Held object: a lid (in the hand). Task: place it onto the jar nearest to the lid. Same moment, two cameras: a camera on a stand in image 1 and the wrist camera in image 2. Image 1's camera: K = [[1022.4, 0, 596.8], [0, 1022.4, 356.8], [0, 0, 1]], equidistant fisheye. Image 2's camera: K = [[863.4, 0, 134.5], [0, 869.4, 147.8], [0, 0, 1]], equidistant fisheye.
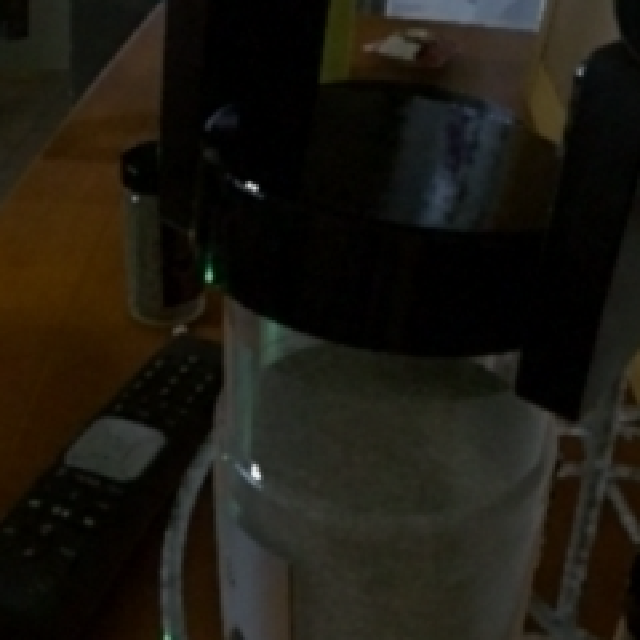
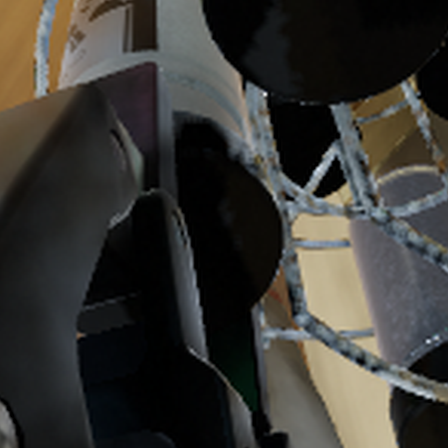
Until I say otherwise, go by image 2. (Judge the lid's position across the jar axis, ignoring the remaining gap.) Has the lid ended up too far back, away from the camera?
No

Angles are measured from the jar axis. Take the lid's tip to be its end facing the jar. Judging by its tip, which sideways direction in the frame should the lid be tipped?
Right

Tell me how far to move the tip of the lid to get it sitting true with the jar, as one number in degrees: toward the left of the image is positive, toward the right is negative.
-5°
